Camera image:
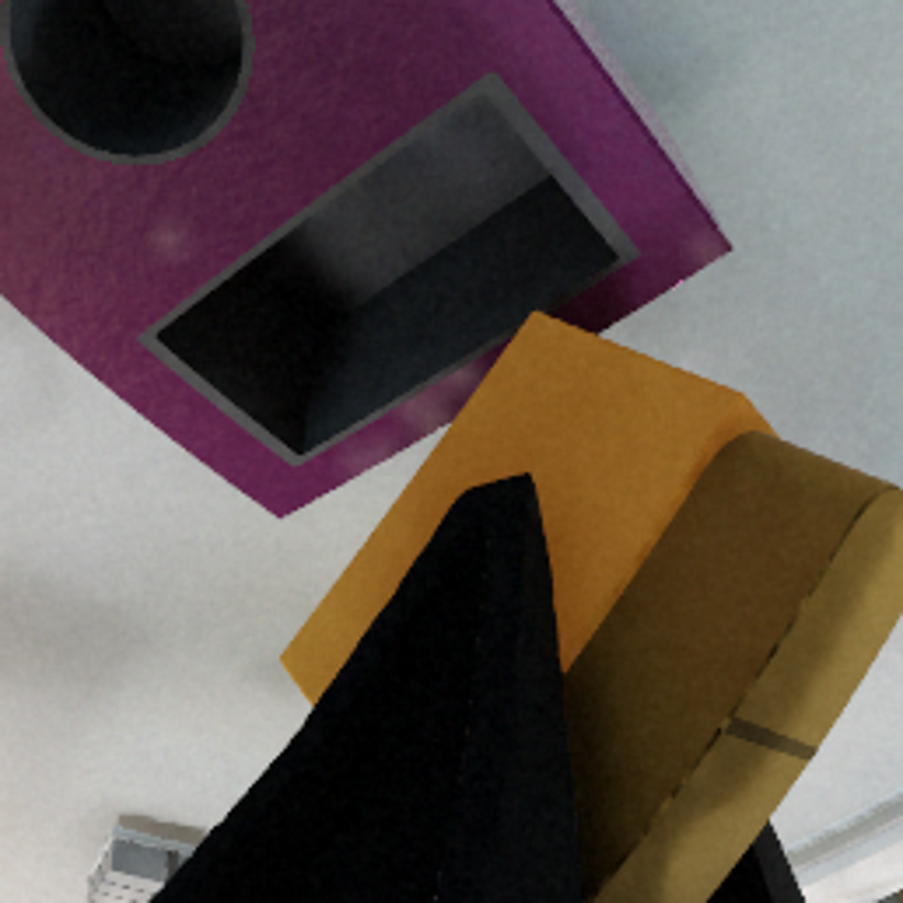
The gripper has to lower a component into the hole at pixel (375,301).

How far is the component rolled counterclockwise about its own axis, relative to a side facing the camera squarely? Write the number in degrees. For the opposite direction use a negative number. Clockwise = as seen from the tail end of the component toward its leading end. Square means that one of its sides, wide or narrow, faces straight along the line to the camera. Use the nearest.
4
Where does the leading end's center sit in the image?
(471, 530)
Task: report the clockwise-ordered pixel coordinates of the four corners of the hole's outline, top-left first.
(153, 336), (482, 90), (620, 258), (300, 456)
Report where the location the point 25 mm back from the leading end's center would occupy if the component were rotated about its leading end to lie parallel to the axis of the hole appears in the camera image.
(482, 675)
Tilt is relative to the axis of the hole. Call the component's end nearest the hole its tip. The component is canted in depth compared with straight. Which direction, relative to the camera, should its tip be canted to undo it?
Toward the camera
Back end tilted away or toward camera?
toward
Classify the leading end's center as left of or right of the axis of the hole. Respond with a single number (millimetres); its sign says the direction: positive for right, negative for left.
14
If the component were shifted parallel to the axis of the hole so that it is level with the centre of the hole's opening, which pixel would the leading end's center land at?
(465, 433)
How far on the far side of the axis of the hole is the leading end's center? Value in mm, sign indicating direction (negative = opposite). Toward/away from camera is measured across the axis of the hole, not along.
27
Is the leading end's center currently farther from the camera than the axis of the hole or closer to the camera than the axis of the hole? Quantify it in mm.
27 mm farther
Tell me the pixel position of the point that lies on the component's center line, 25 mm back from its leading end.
(581, 612)
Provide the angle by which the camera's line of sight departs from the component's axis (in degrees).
45
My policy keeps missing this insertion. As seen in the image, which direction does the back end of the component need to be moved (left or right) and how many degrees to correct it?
Left, 30 degrees
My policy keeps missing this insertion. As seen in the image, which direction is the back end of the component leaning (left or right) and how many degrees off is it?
Right, 30 degrees
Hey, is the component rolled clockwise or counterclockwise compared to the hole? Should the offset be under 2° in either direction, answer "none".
none
